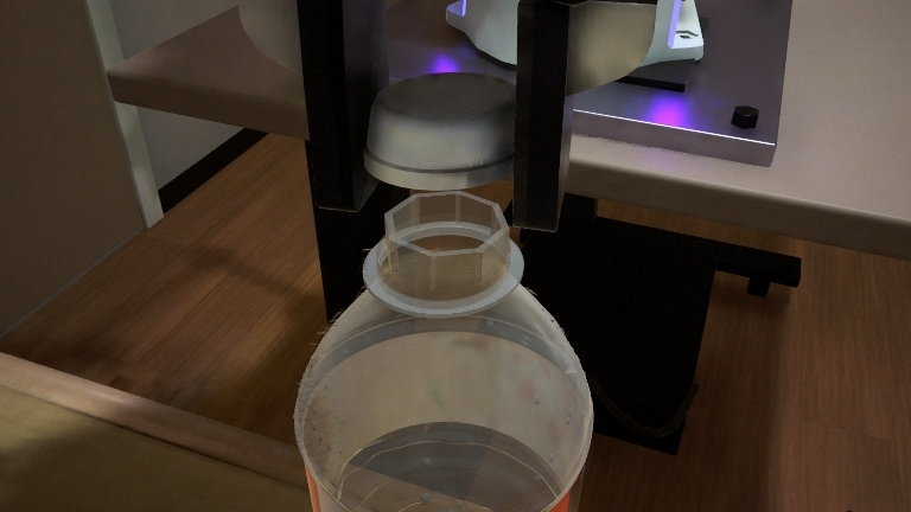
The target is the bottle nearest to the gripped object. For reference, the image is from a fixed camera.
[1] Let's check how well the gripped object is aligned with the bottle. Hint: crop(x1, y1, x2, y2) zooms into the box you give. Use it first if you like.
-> crop(270, 30, 570, 330)
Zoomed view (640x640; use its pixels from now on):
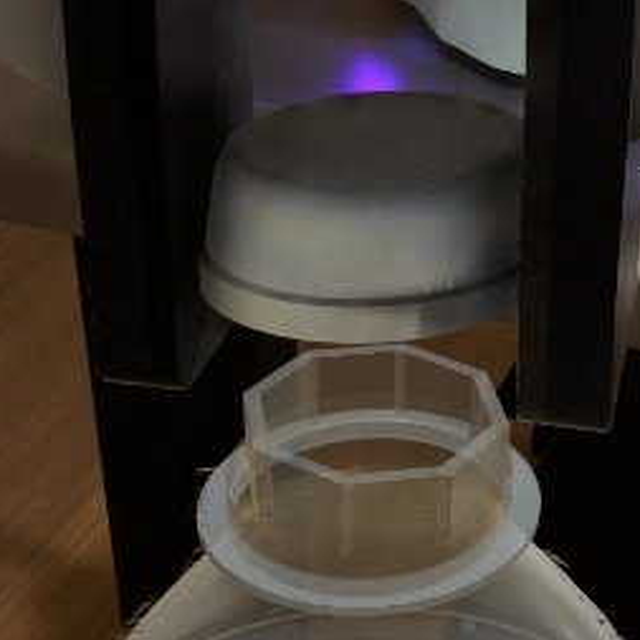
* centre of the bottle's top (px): (374, 407)
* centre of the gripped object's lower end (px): (376, 274)
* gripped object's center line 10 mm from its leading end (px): (375, 159)
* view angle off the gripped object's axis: 66°
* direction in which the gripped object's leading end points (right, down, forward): [0.00, 0.86, 0.52]
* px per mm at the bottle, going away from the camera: 6.1
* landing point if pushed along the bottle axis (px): (376, 411)
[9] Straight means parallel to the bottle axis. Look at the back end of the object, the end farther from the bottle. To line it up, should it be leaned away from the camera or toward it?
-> Toward it
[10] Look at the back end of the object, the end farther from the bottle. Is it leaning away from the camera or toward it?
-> Away
